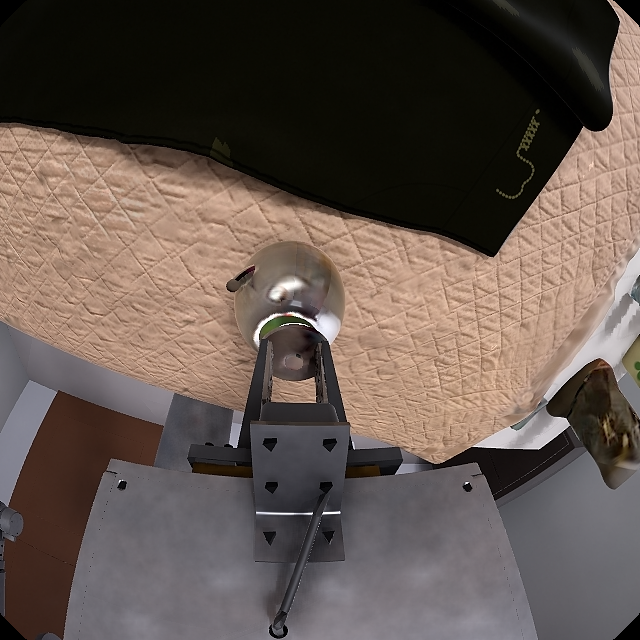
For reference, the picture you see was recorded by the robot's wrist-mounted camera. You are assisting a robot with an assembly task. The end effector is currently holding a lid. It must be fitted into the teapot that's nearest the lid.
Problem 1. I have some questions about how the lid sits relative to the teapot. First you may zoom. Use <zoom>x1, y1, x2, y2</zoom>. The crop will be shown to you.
<zoom>230, 270, 370, 410</zoom>
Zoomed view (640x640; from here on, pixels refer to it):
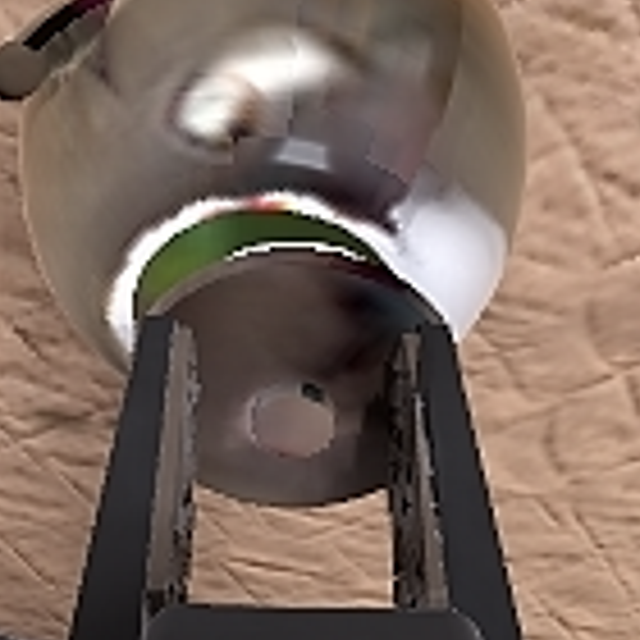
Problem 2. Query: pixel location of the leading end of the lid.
[294, 343]
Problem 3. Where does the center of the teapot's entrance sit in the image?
[267, 316]
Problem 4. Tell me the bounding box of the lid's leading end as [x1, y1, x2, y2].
[171, 242, 418, 433]
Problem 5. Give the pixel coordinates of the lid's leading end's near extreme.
[297, 241]
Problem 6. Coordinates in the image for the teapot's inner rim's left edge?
[131, 312]
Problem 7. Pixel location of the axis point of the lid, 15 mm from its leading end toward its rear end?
[294, 414]
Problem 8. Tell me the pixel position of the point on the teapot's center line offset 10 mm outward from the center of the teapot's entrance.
[265, 364]
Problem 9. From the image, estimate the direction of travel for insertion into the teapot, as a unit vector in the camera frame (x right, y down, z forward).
[-0.06, -0.62, 0.78]
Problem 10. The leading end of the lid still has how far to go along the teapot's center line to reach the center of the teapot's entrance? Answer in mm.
5.7 mm
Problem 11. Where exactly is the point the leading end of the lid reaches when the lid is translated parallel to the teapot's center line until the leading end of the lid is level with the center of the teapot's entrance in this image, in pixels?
[294, 316]
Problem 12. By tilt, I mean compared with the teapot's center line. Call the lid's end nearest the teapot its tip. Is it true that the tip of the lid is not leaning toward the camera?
Yes
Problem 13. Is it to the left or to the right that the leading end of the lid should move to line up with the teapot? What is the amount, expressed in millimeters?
left, 4.0 mm
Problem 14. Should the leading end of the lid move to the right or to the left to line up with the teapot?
left
